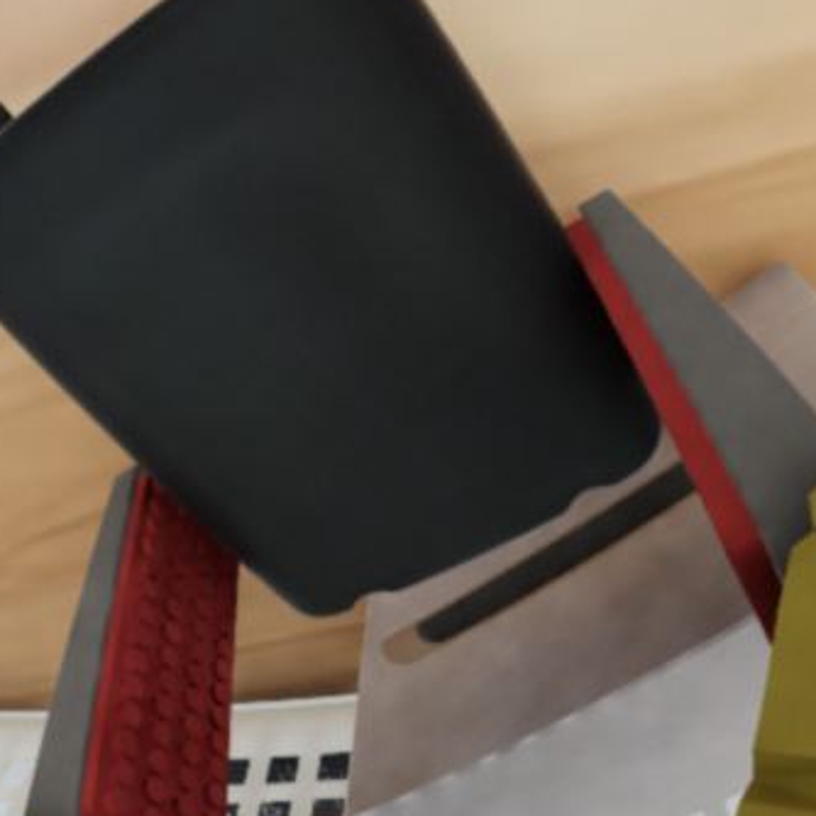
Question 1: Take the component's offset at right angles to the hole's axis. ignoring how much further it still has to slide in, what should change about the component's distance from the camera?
make it farther
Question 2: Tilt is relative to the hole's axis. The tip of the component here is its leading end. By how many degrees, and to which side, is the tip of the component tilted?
4° to the left
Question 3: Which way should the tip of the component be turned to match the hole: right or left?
Right
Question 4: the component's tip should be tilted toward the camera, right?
yes
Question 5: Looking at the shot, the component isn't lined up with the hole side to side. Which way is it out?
Left
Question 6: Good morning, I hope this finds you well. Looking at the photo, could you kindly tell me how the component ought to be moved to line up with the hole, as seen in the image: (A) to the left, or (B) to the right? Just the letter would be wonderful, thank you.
B
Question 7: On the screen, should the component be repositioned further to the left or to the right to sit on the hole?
It should be repositioned further to the right.
